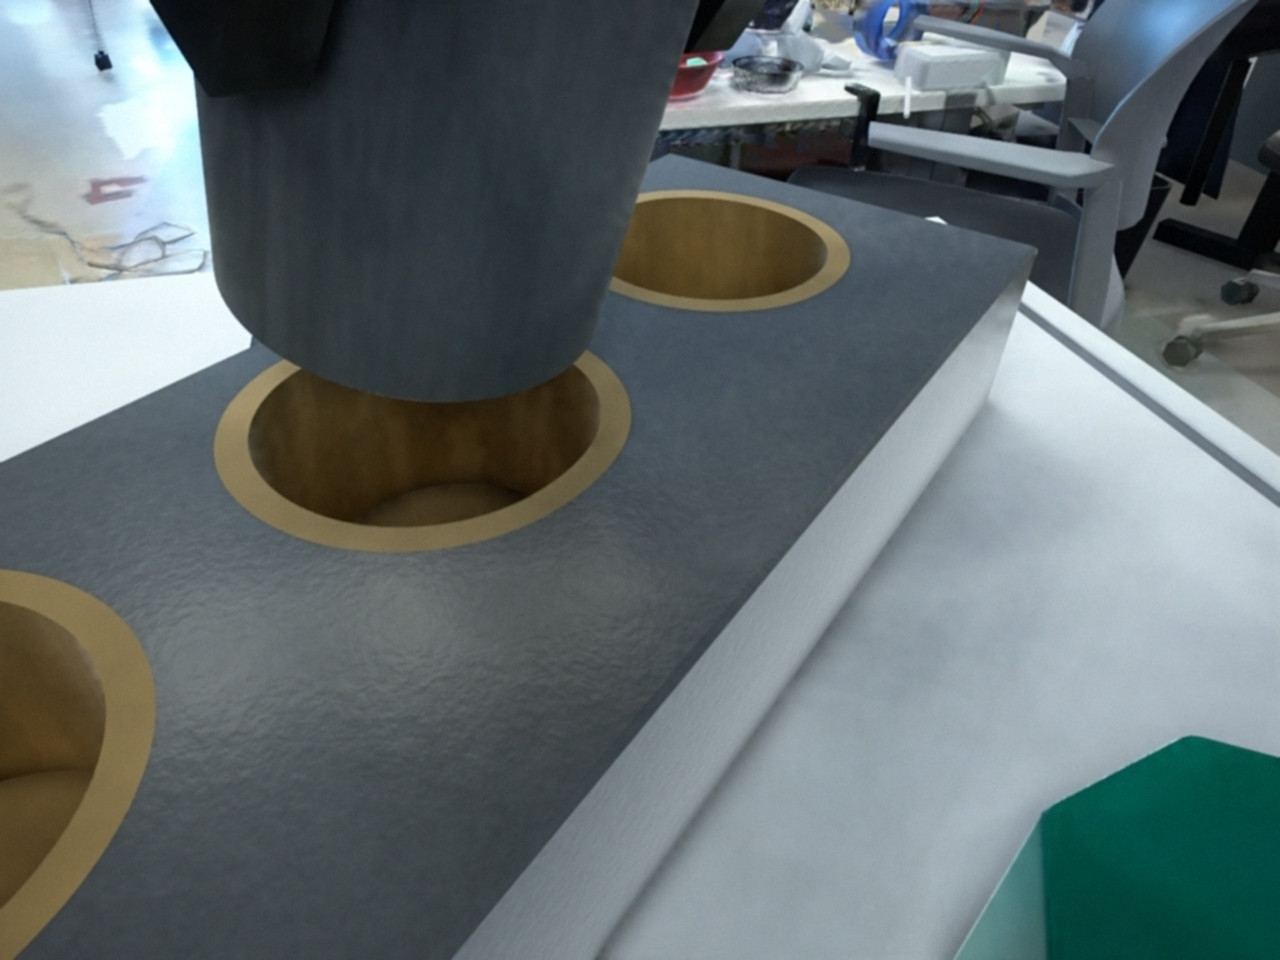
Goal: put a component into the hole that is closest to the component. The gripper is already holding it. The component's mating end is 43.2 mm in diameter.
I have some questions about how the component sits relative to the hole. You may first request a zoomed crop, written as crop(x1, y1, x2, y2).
crop(90, 0, 840, 750)
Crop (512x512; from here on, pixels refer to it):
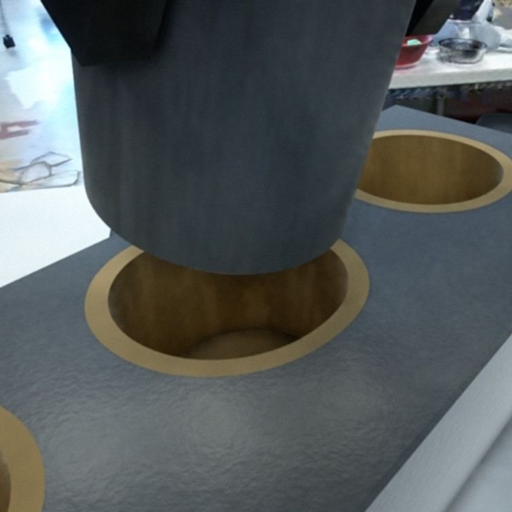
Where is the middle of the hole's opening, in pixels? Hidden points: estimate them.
(231, 281)
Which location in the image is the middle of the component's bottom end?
(224, 191)
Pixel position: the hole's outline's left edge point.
(105, 296)
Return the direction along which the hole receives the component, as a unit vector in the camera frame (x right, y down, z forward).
[-0.03, 0.78, 0.62]
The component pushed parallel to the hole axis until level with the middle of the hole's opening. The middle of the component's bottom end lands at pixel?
(236, 280)
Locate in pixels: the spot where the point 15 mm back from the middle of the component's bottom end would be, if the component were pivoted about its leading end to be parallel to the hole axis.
(211, 101)
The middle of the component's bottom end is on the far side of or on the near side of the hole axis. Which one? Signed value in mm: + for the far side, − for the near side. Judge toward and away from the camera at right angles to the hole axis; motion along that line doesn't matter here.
0.1
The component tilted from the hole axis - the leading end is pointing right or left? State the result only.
Left
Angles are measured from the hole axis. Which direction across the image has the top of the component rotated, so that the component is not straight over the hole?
Right
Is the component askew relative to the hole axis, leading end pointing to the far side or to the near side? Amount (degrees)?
11 deg to the far side
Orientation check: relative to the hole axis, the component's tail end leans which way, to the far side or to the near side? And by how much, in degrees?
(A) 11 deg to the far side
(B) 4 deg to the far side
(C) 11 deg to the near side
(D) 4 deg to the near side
C
